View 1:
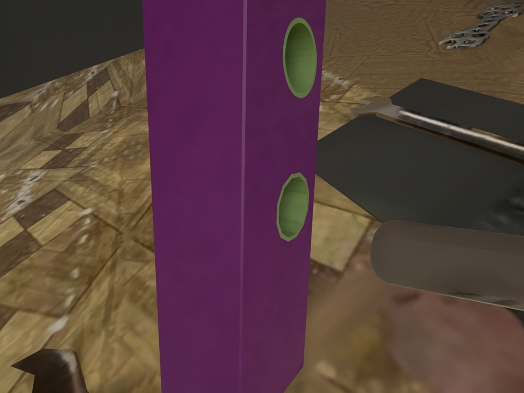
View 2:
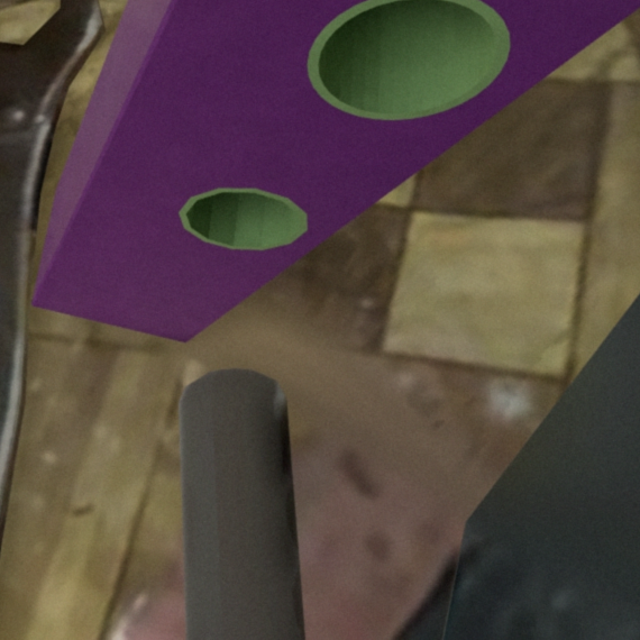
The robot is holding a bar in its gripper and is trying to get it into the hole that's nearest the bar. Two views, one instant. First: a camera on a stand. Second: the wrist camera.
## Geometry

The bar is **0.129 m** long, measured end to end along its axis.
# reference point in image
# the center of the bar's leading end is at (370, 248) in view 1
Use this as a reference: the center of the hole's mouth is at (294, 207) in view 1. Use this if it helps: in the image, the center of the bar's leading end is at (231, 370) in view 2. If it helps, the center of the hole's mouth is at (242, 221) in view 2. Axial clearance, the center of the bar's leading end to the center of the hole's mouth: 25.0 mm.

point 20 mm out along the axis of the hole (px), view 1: (352, 217)
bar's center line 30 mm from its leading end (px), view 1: (481, 267)
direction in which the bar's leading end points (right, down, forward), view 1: [-0.91, -0.12, 0.39]
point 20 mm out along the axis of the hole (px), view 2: (231, 323)
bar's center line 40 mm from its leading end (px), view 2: (242, 602)
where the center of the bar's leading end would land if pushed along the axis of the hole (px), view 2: (244, 249)
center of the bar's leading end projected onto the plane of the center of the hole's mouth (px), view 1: (299, 232)

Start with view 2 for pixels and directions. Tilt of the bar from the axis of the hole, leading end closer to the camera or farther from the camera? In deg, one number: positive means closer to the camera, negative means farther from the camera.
4

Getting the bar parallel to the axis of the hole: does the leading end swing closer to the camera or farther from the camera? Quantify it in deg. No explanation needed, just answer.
farther, 4 degrees

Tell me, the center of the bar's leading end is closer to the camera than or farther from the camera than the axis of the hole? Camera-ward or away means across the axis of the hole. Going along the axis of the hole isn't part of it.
farther

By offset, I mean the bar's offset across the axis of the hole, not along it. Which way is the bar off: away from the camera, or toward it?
away
